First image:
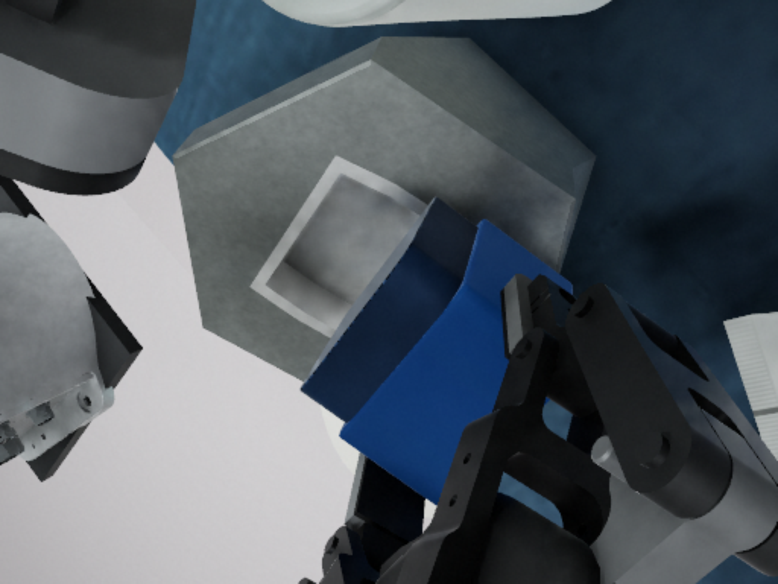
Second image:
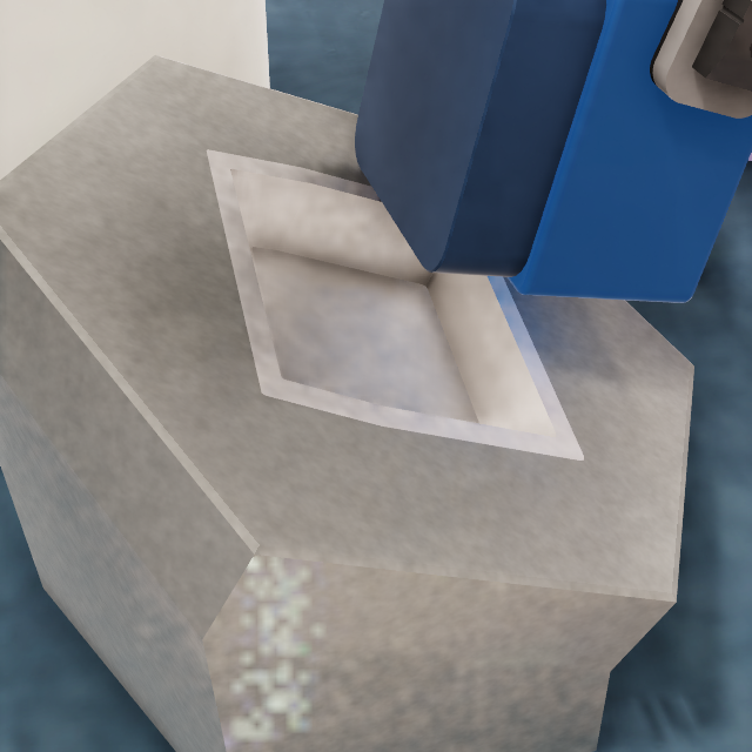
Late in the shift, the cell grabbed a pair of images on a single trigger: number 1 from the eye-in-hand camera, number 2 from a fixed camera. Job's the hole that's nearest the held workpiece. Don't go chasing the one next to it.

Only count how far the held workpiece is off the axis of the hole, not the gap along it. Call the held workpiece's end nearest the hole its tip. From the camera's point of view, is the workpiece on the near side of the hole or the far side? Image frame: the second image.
The far side.
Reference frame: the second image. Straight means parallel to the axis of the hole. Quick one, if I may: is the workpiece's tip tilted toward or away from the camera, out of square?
Toward
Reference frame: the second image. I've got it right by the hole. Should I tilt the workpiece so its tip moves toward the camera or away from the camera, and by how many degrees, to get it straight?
Tip away from the camera, 2.5°
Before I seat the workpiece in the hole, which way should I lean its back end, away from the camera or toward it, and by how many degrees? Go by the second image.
Toward the camera, by 2.5 degrees.
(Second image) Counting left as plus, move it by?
14 mm
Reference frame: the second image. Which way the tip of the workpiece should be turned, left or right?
It should be turned to the left.
